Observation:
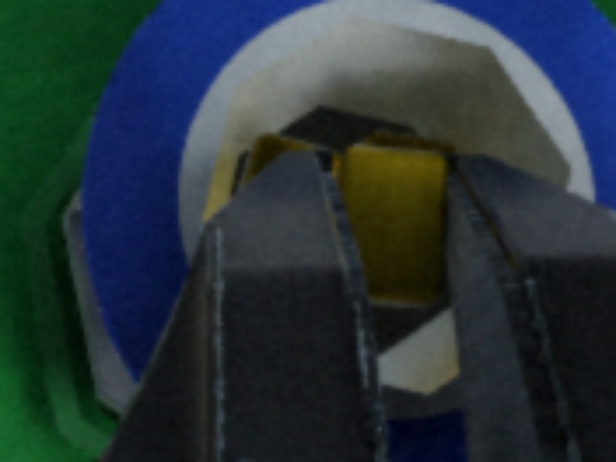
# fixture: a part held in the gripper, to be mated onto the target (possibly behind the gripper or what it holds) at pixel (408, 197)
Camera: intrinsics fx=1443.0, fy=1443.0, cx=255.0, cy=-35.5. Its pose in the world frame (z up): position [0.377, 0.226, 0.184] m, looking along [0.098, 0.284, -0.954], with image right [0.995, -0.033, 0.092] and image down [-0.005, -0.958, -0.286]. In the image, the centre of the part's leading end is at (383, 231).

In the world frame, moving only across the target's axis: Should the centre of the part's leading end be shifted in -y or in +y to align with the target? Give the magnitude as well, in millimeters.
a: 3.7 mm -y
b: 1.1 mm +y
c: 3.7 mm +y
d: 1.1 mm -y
c

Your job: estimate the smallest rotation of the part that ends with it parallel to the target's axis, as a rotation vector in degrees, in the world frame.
[-2, 6, 0]

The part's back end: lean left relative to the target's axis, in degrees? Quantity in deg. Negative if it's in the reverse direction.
6

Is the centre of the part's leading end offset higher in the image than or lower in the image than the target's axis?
lower

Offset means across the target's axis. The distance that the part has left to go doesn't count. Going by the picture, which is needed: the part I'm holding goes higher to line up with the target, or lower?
higher

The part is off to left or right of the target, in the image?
Left

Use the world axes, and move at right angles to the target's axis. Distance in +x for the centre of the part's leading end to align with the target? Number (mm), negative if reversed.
3.9

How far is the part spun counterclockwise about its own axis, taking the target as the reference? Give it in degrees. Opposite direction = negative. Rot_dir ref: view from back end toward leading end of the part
3

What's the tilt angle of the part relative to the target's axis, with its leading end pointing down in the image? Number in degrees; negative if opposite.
-2

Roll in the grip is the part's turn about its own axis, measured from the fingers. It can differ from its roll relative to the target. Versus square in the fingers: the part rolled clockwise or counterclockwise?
clockwise
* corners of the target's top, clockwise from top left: (367, 125), (461, 139), (450, 271), (353, 257)
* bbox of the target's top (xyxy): [353, 125, 461, 271]
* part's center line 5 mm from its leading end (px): (389, 226)
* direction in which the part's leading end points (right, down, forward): [0.01, 0.26, 0.97]
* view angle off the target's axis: 14 degrees

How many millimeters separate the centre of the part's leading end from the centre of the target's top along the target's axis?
Can't tell exactly from nearly end-on: probably 1 to 14 mm. A look from the side would settle it.
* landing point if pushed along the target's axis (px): (365, 243)
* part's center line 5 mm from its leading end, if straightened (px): (396, 224)
